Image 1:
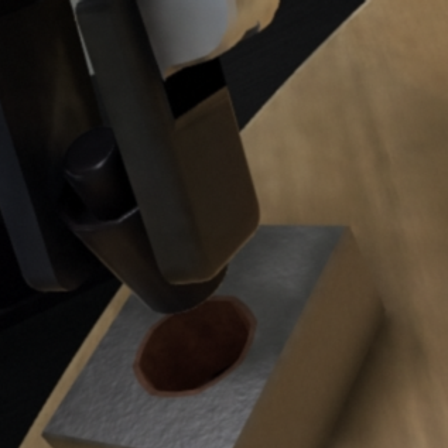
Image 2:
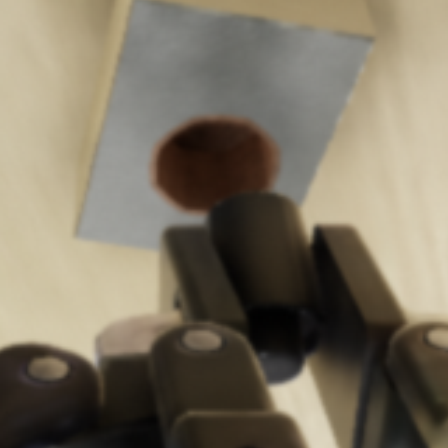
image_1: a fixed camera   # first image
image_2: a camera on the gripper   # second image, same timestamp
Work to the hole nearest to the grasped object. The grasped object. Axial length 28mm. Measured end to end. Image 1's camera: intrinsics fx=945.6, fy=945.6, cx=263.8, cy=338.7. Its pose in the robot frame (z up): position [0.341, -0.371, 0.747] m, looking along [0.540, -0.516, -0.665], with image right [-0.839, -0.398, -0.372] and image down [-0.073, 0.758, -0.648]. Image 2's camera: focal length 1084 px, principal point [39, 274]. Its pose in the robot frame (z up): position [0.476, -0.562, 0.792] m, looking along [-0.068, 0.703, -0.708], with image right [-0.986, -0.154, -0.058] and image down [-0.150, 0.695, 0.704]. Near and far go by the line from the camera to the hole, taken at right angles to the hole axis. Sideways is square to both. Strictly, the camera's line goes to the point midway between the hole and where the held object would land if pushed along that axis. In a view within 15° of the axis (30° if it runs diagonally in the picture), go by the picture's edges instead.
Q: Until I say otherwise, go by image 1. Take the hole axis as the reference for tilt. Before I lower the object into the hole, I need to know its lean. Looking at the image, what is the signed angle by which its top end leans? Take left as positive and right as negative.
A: 4°

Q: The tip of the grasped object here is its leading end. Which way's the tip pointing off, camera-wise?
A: Away from the camera.

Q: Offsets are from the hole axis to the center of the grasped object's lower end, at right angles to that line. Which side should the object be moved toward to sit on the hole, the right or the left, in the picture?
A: left

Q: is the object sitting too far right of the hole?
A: yes

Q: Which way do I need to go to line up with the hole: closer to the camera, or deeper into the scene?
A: Deeper into the scene.
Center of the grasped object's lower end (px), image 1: [183, 273]
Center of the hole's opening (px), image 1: [194, 344]
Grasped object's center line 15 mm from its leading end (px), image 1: [138, 212]
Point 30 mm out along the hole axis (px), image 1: [108, 213]
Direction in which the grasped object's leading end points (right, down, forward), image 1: [0.37, 0.53, 0.76]
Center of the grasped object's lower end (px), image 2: [252, 221]
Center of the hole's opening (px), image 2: [214, 167]
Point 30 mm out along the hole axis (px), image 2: [225, 292]
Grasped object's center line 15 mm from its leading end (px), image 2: [261, 297]
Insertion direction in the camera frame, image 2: [0.06, -0.70, 0.71]
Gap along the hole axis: 15 mm
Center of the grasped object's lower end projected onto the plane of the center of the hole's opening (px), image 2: [245, 162]
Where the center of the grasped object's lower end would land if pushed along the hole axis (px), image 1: [222, 336]
